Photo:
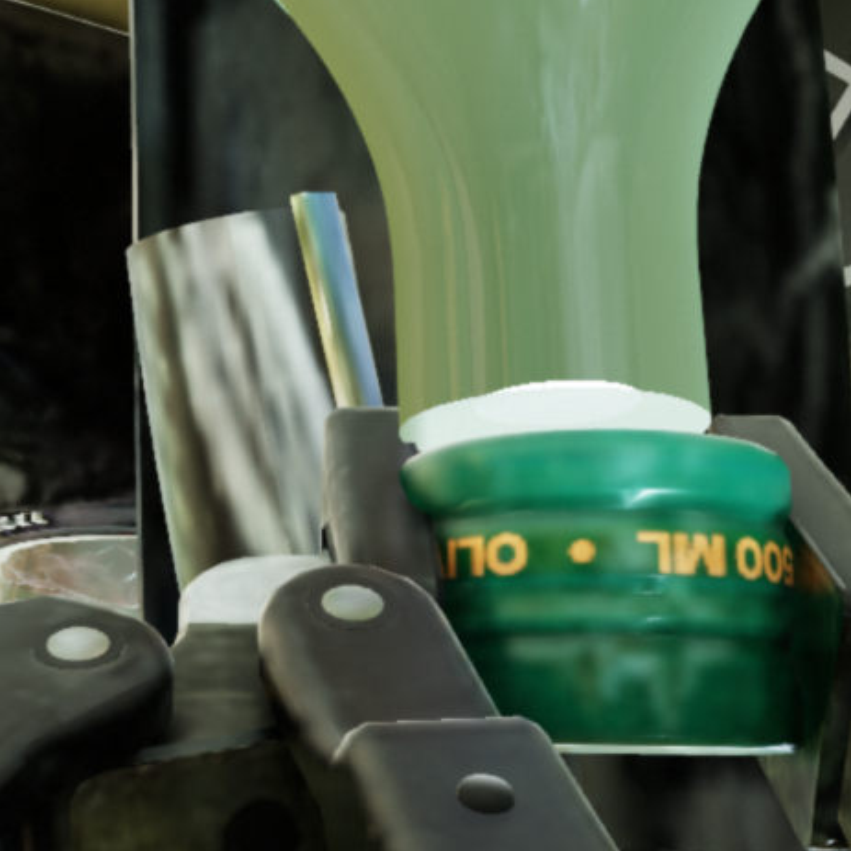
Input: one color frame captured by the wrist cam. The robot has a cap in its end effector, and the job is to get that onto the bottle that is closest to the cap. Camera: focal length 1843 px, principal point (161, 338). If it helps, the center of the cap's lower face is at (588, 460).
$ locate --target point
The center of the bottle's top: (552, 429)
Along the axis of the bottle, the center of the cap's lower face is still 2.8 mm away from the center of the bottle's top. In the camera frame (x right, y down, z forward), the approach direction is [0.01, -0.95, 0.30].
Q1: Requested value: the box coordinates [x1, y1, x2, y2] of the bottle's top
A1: [398, 387, 710, 464]
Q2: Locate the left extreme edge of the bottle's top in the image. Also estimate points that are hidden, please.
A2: (398, 436)
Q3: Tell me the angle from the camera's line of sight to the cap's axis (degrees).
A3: 80
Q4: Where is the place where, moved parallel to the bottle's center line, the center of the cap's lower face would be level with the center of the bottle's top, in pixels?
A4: (586, 427)
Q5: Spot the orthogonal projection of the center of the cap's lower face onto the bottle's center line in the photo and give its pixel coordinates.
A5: (554, 462)
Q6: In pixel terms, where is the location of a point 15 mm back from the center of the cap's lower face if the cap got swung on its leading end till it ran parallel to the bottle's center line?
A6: (600, 644)
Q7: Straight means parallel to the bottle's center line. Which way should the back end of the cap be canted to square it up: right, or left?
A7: It should be canted right.
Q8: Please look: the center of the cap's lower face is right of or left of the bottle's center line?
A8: Right
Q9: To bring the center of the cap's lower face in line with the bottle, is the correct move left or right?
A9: Left
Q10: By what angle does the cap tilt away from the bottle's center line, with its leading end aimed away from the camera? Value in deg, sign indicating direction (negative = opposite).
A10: -4
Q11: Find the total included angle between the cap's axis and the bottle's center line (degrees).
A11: 4
